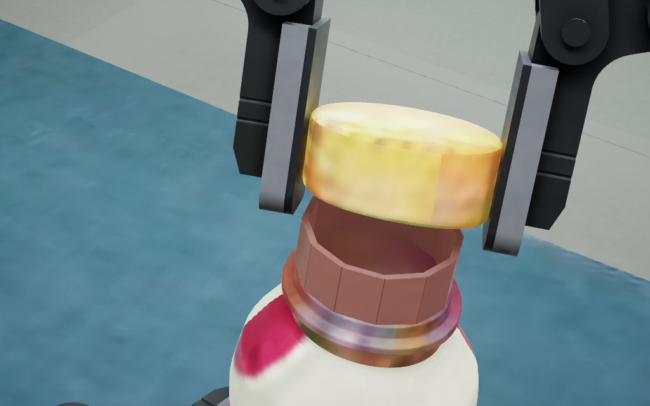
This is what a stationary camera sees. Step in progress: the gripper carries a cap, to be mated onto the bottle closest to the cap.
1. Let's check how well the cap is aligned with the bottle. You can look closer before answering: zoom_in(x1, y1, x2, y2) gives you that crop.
zoom_in(240, 60, 530, 350)
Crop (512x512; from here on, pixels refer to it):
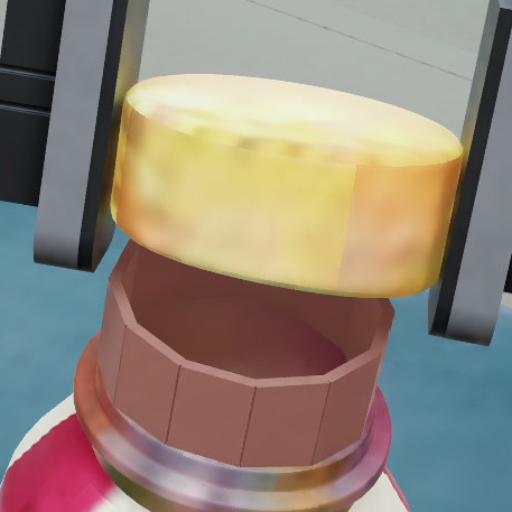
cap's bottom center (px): x=276, y=248
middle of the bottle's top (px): x=252, y=294
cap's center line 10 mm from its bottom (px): x=290, y=165
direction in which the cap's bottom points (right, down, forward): [-0.14, 0.94, 0.30]
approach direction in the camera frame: [-0.11, 0.80, 0.58]
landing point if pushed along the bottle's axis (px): x=268, y=287
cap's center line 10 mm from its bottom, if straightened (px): x=289, y=176
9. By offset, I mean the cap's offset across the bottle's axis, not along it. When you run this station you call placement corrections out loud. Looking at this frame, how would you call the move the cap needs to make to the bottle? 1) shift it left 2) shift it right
1
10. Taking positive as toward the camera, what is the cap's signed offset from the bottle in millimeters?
-2 mm
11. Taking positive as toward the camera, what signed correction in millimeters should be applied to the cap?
+2 mm
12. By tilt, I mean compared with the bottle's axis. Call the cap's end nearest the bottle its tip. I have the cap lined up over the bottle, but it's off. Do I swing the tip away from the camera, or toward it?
Away from the camera.
